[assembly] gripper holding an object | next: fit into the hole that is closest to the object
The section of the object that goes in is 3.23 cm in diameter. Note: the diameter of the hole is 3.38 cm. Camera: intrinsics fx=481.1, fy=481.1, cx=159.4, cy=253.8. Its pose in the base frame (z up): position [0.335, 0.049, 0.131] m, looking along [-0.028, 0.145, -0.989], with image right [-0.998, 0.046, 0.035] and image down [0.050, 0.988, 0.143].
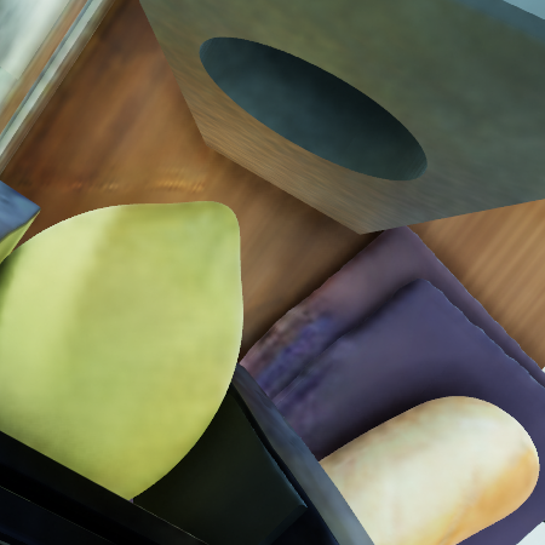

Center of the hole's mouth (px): [306, 116]
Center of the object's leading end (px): [230, 208]
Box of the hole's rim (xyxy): [199, 36, 426, 180]
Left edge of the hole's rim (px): [199, 54]
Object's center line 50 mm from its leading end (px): [22, 431]
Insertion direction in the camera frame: [0.52, -0.85, -0.10]
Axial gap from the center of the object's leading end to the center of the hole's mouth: 15.7 mm
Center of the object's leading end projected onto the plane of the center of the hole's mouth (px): [290, 112]
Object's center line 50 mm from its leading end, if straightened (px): [56, 488]
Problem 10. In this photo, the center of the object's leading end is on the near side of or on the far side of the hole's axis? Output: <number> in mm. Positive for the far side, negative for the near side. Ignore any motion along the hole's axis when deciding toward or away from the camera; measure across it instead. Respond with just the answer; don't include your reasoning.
2.0
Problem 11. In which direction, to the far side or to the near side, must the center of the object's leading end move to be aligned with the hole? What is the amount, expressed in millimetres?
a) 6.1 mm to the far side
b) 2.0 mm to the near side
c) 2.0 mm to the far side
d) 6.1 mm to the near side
b
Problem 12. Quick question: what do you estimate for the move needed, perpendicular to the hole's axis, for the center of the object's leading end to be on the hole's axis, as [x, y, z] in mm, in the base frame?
[-1.4, 1.0, 2.4]
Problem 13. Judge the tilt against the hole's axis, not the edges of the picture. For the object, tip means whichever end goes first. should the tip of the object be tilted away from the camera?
yes
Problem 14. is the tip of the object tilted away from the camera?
no
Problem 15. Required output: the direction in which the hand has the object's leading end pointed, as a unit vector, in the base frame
[-0.69, -0.71, 0.14]
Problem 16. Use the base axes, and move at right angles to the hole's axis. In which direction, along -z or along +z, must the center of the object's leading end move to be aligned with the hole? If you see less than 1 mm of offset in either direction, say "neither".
+z
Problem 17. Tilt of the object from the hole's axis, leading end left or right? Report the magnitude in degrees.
Right, 11°
